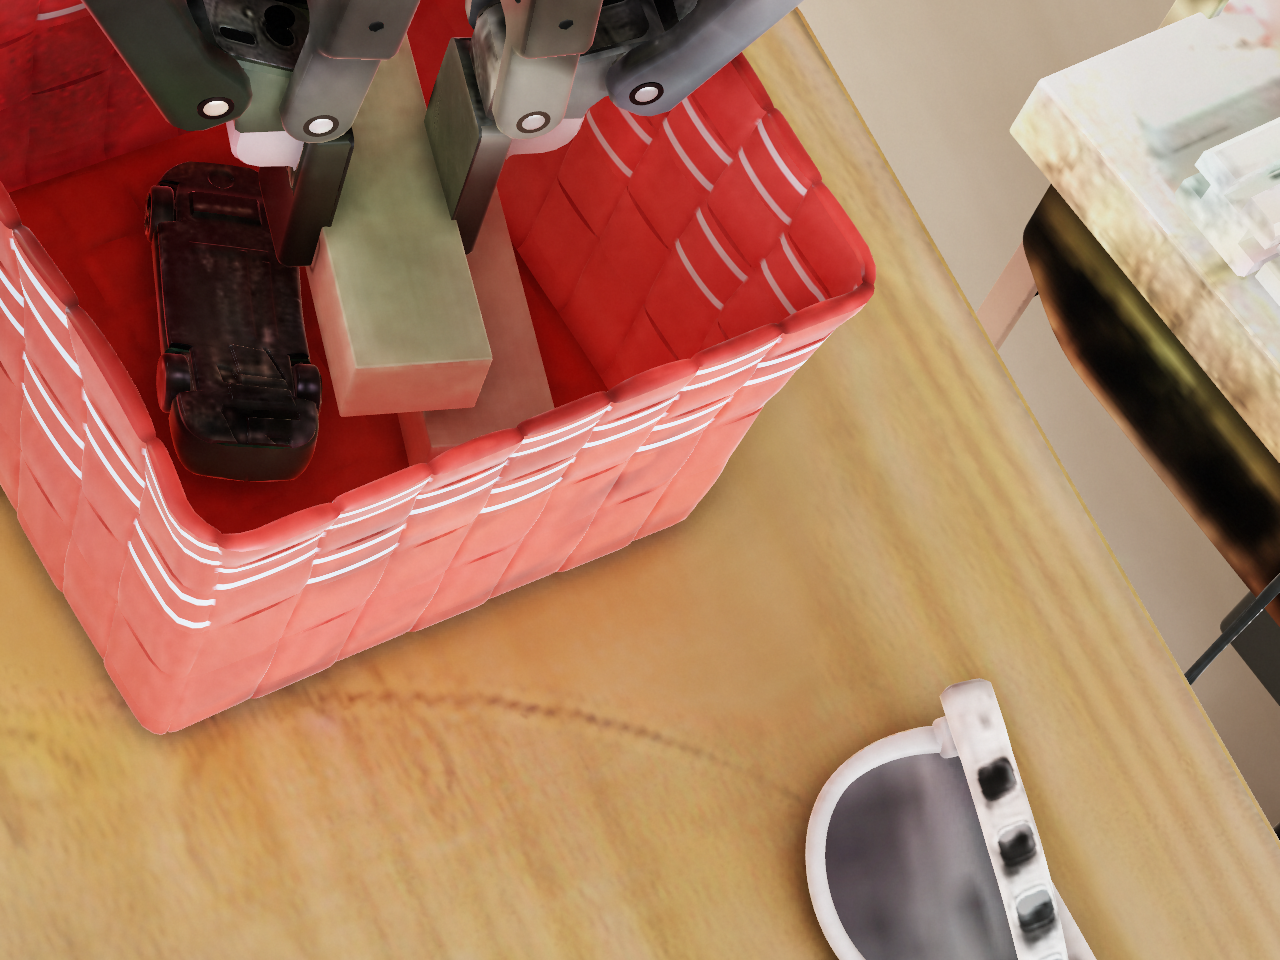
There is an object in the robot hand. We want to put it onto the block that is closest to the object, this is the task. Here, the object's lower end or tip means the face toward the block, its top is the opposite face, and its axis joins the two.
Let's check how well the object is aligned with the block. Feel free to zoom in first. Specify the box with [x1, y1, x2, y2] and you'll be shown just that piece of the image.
[30, 0, 770, 740]
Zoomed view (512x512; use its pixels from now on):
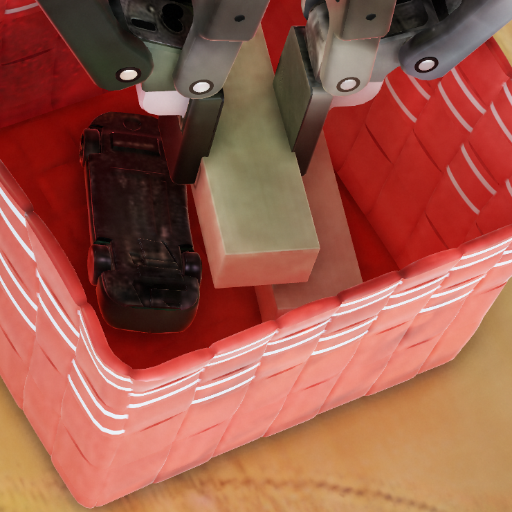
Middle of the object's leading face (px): [231, 162]
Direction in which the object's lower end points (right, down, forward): [-0.26, 0.52, 0.81]
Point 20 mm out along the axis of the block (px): [311, 144]
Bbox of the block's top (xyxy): [222, 77, 370, 310]
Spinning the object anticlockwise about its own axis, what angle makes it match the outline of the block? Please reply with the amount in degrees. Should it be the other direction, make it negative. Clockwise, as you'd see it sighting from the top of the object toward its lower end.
-1
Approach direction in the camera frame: [-0.27, 0.52, 0.81]
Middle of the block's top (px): [294, 188]
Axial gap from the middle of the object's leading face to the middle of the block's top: 18.2 mm
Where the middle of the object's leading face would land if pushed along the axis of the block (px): [217, 202]
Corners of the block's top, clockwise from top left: [222, 79], [311, 77], [370, 304], [276, 310]
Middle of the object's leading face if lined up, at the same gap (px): [309, 148]
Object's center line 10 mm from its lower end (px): [238, 139]
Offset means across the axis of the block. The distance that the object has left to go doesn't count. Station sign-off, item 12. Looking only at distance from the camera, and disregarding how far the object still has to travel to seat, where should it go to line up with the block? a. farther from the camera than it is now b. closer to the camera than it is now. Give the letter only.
a
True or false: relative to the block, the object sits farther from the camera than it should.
False
